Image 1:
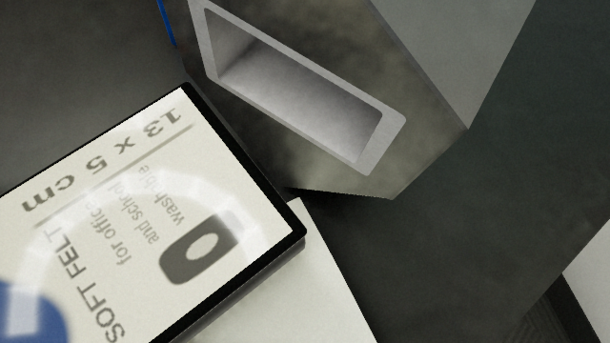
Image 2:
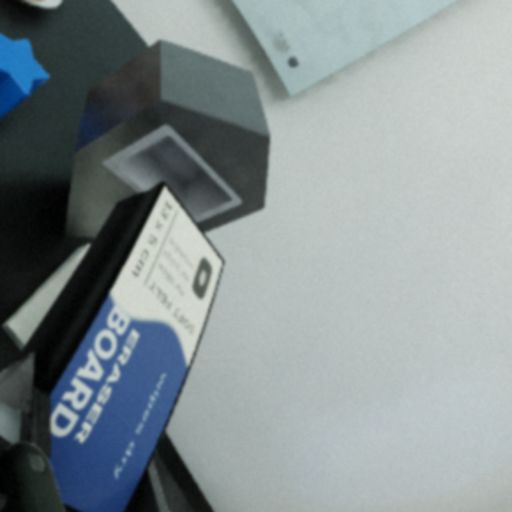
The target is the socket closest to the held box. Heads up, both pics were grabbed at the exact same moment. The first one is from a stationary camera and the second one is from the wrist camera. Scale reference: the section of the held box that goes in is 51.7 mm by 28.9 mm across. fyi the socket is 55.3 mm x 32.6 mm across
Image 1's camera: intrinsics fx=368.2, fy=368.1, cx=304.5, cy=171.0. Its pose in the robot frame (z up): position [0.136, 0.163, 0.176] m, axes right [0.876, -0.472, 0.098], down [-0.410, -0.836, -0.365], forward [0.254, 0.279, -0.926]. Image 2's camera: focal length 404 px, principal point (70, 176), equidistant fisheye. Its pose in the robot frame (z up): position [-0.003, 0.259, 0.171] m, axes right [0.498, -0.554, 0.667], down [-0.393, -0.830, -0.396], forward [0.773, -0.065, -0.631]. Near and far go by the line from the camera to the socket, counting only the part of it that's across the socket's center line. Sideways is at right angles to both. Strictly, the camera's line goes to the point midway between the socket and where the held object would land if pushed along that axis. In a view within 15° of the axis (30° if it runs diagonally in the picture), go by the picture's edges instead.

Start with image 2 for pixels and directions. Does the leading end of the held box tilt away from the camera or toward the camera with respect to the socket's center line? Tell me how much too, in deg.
Away, 12 deg

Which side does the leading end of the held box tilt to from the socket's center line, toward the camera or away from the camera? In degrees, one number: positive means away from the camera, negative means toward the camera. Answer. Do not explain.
12

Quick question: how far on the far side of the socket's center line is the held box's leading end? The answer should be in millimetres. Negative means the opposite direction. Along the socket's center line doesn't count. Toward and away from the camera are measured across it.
6.2

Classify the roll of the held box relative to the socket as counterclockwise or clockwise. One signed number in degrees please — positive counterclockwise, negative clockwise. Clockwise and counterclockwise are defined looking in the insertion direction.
1

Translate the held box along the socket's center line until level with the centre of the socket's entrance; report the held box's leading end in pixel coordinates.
(173, 191)

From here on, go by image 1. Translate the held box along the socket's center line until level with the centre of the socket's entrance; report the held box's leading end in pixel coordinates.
(297, 109)

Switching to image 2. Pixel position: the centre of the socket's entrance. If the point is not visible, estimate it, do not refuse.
(176, 183)

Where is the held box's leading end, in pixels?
(172, 231)

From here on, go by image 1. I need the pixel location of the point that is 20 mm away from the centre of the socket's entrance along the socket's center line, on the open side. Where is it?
(246, 143)

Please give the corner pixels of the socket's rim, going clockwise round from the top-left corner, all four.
(203, 5), (384, 113), (355, 164), (218, 79)

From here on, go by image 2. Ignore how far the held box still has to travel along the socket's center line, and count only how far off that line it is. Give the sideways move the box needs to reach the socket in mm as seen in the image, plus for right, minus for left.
+1.7 mm

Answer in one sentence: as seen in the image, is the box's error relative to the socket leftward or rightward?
Its error is leftward.

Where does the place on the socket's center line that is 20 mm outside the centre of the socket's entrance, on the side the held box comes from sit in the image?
(176, 217)

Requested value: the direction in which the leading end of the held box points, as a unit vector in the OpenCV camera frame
[0.45, -0.57, 0.69]

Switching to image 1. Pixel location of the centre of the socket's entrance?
(287, 93)

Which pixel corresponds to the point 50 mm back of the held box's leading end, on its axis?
(91, 281)

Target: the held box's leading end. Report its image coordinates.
(251, 168)

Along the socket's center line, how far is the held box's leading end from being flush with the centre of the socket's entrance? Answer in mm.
23.6 mm

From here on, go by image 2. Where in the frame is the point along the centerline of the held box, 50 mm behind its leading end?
(134, 317)
